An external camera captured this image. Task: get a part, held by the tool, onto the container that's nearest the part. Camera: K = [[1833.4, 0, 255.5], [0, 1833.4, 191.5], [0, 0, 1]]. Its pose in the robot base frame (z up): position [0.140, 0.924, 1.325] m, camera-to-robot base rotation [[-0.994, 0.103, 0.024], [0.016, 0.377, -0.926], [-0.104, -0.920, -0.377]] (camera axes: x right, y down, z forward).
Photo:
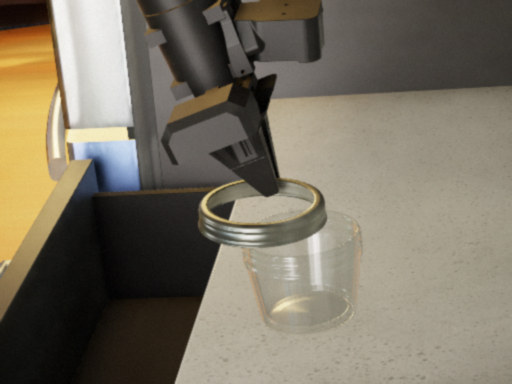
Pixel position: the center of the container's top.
(300, 232)
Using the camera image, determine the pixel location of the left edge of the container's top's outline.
(241, 238)
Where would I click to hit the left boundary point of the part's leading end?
(198, 225)
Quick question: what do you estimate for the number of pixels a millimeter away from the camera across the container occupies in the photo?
0.6
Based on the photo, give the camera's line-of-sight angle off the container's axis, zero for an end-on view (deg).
66
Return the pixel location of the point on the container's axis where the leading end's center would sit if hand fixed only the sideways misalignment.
(299, 217)
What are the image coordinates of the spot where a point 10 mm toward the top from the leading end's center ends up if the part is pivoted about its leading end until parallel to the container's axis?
(261, 207)
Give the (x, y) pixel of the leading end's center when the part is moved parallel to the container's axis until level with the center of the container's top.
(264, 235)
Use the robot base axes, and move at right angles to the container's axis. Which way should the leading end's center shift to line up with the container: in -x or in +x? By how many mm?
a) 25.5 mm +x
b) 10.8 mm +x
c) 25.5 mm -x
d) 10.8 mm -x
c
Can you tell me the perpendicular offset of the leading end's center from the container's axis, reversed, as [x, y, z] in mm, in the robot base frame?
[-25.5, 1.0, 0.0]
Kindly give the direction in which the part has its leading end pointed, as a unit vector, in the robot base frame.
[0.04, -0.02, -1.00]
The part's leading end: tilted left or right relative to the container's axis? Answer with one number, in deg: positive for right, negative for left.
-2
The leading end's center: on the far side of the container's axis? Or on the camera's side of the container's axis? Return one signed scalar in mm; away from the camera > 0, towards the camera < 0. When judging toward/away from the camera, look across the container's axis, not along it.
1.4
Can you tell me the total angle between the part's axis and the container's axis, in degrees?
2
